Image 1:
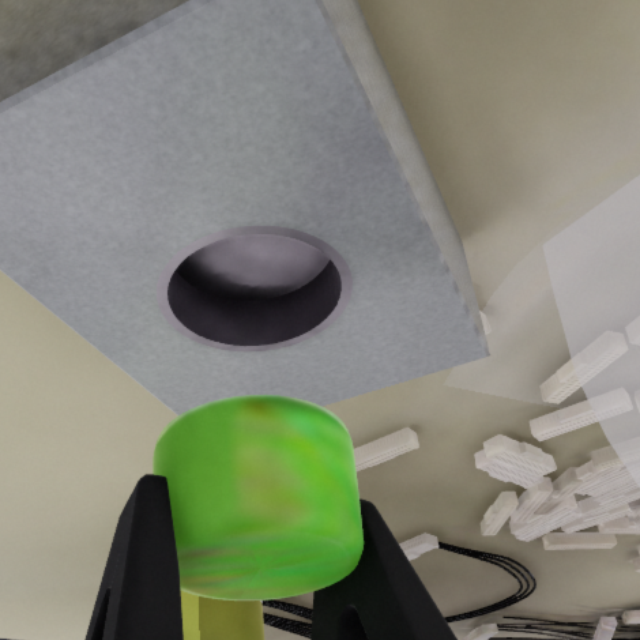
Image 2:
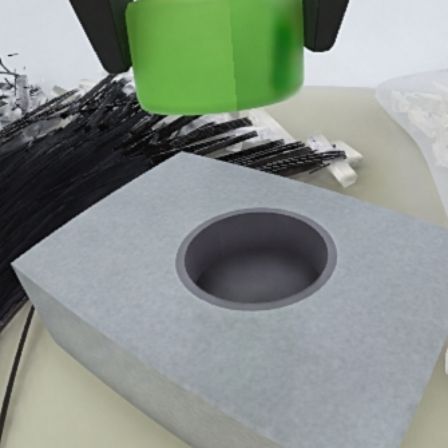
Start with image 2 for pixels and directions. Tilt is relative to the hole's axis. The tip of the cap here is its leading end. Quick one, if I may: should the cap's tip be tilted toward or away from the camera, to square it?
Away

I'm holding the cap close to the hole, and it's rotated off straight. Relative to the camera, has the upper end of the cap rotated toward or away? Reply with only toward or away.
away

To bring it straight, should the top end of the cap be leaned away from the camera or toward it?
Lean it 2 degrees toward the camera.

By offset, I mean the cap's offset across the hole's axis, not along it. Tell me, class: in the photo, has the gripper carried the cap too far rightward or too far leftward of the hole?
It has carried it too far leftward.

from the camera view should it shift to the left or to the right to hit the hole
to the right

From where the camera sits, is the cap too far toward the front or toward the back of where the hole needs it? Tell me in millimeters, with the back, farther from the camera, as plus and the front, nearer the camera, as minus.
+4.4 mm
